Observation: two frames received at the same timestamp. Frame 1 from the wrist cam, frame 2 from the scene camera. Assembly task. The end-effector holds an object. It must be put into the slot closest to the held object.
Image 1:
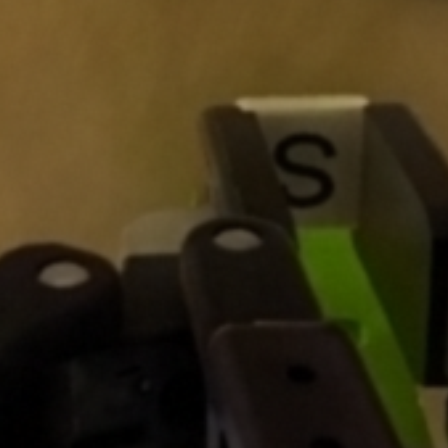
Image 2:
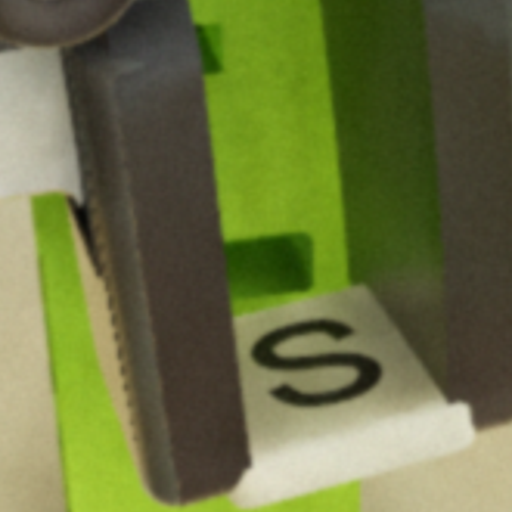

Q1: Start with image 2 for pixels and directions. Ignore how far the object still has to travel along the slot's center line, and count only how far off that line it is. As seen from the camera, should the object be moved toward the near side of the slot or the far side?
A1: far

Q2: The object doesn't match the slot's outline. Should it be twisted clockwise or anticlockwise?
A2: clockwise

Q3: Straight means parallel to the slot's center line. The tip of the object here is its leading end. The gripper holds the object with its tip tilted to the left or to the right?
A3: The tip is tilted to the left.

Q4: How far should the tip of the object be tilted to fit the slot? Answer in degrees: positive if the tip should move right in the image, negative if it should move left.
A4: +4°

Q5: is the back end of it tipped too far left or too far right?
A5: right

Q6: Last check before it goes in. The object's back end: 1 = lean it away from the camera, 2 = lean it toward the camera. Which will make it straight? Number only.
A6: 2

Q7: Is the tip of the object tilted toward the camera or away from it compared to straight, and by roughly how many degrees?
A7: Toward the camera, 2°

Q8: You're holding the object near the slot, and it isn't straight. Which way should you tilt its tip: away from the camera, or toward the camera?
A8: away

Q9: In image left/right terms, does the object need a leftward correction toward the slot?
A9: Yes
